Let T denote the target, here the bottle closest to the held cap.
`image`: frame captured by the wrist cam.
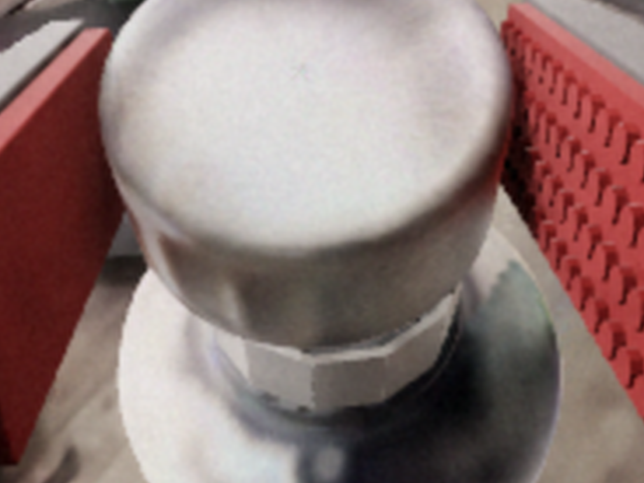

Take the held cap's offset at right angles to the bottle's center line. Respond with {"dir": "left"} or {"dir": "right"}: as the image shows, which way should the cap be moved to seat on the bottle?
{"dir": "right"}
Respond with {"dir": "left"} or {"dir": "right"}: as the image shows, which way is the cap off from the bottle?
{"dir": "left"}
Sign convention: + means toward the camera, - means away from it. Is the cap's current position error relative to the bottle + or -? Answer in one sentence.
The error is +.
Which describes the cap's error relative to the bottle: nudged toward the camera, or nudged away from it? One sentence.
It's nudged toward the camera.
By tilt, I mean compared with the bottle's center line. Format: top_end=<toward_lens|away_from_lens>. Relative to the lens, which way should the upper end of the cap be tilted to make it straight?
top_end=away_from_lens
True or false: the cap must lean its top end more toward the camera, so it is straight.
False
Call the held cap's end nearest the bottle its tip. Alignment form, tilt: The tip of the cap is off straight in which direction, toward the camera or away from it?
The tip is off straight by 5° away from the camera.
